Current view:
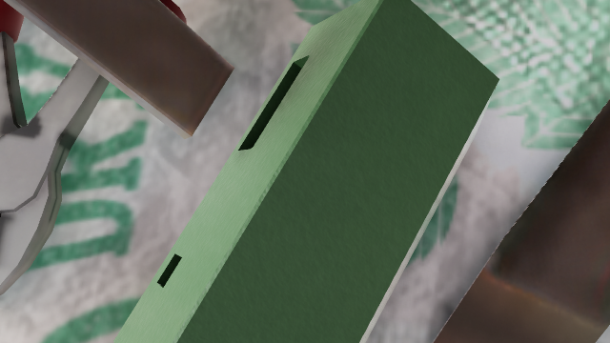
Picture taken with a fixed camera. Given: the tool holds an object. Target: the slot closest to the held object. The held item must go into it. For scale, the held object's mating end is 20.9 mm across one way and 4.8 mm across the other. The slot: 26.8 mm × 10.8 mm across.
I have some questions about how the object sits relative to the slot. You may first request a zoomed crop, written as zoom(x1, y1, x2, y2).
zoom(90, 0, 380, 290)
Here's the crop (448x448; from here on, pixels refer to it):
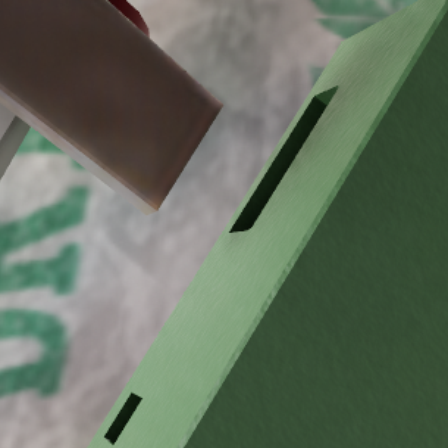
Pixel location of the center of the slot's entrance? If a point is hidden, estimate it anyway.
[283, 159]
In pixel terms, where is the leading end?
[187, 160]
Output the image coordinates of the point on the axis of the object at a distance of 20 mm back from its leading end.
[81, 73]
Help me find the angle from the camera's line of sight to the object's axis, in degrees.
76 deg
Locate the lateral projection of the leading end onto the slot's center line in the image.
[222, 114]
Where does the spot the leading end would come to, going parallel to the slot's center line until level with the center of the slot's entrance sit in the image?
[248, 203]
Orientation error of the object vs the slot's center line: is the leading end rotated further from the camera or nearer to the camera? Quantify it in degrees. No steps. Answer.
Further, 5 deg
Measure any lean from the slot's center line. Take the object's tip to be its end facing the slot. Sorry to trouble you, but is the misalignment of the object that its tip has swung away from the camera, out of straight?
Yes
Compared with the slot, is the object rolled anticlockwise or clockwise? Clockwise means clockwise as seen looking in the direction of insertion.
Anticlockwise
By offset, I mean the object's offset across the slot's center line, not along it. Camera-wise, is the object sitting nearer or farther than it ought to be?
farther
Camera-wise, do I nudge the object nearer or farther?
nearer
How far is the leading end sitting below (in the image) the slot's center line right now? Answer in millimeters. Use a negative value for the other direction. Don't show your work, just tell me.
8.7
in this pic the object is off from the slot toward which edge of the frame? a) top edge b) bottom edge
b
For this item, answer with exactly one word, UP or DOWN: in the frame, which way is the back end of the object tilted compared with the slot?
UP
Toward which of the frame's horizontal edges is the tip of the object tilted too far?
Toward the bottom edge
